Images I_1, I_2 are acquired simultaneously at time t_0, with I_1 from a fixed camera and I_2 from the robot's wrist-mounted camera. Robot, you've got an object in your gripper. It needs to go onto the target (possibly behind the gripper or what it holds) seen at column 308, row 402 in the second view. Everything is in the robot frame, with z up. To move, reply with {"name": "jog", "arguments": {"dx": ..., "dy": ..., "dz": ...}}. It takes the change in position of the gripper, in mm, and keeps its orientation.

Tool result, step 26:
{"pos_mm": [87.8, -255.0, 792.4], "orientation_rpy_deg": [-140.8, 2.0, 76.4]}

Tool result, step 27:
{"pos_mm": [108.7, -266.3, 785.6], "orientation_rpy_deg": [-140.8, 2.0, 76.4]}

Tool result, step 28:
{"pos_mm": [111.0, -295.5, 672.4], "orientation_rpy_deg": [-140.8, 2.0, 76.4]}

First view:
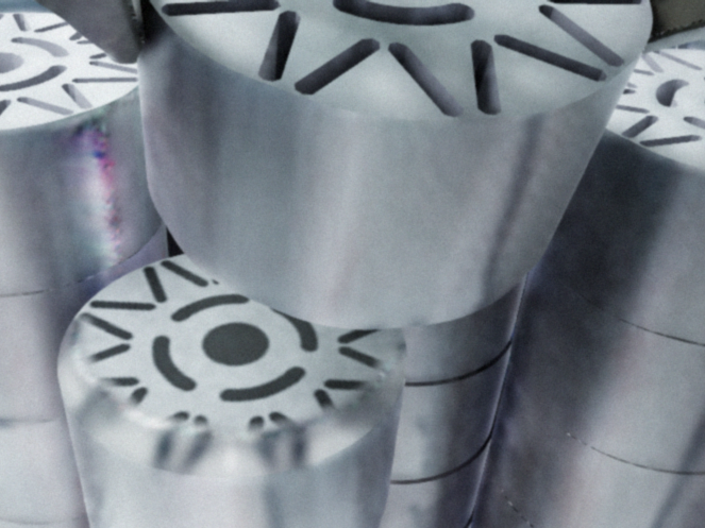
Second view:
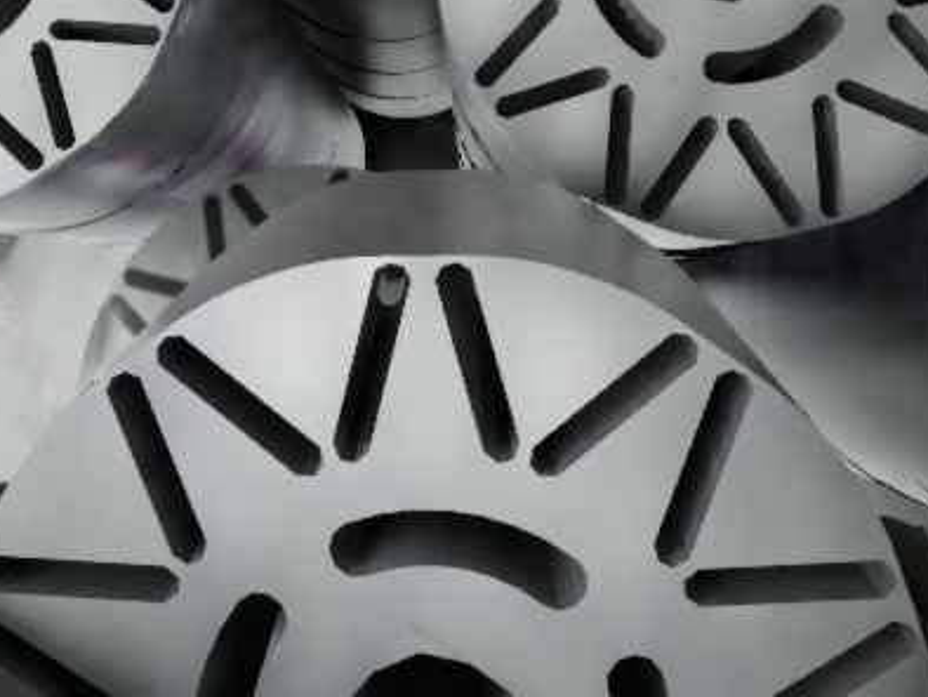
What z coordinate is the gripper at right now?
672.4
